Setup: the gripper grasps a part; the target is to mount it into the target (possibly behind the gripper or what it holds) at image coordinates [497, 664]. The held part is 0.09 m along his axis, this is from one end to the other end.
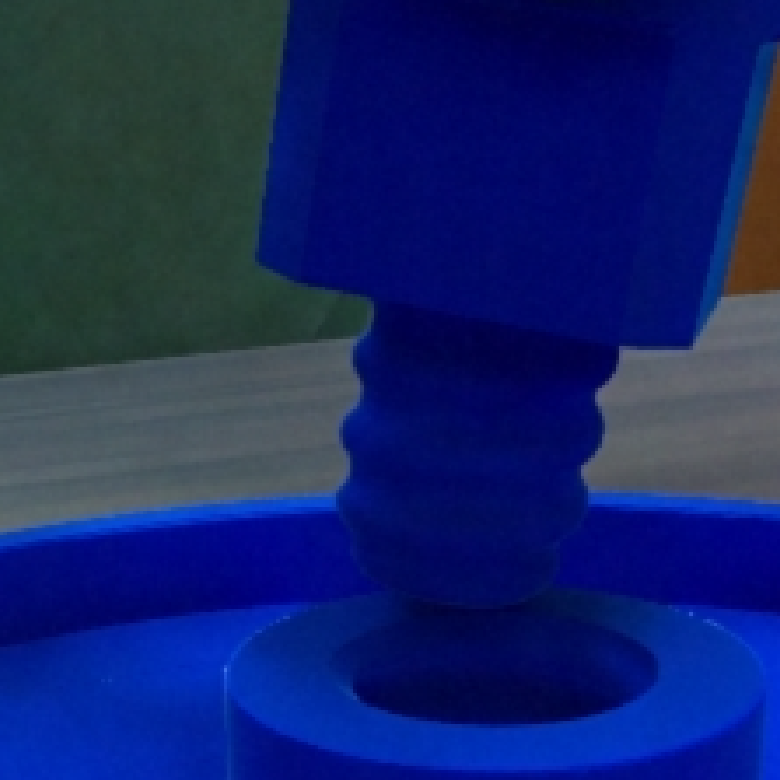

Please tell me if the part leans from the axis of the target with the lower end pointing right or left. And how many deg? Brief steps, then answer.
Lower end at [449, 576]
30 mm back along its center line: [511, 234]
If it were straight, that would be at [449, 229]
The difference has a component of 61.3 px right
At about 12.19 px/mm, that's 61.3 / 12.19 = 5.0 mm
Its back end leans asin(5.0 / 30) = 10° that way, so its lower end points left
So: left, 10 deg
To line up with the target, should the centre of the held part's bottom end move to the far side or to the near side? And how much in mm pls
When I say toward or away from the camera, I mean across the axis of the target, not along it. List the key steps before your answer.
Lower end at [449, 576], target at [497, 664]
Gap along the axis ≈ 2.1 mm
Pushed straight in, it lands at [449, 599]
Its miss has a component of 64.7 px to the far side
Scale that way ≈ 3.93 px/mm
Offset = 64.7 / 3.93 = 16.5 mm
So: near side, 16.5 mm
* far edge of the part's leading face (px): [450, 546]
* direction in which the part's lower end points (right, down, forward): [-0.14, 0.91, 0.38]
